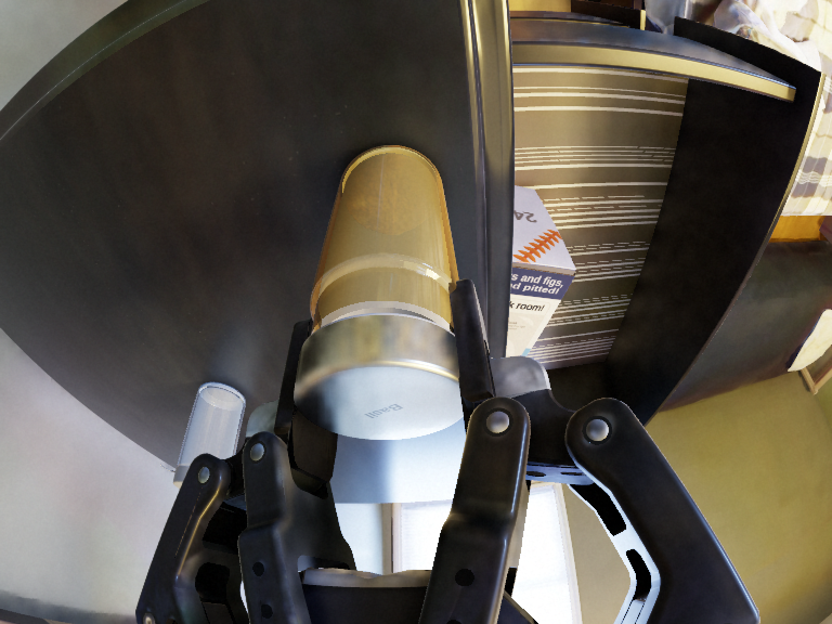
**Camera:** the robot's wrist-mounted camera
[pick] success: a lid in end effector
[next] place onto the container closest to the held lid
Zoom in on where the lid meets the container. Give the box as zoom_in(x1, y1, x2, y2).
zoom_in(230, 200, 480, 450)
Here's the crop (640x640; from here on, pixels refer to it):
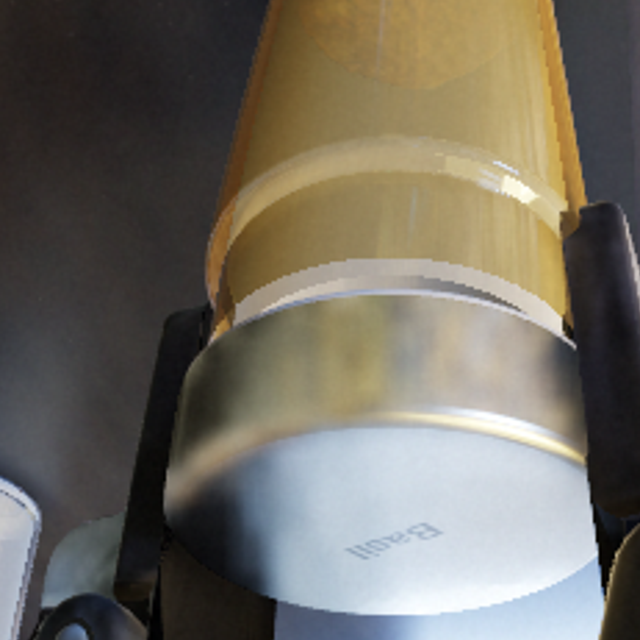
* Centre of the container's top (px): (398, 306)
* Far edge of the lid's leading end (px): (390, 518)
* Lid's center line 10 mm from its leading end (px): (393, 510)
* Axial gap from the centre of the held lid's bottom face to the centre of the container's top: 13 mm
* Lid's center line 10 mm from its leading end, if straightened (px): (390, 508)
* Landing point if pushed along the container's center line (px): (396, 328)
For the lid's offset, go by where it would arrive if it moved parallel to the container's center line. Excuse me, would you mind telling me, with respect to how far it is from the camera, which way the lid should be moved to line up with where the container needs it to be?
Nearer the camera
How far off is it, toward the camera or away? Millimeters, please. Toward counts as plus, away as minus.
-4 mm
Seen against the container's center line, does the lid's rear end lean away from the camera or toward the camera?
Away
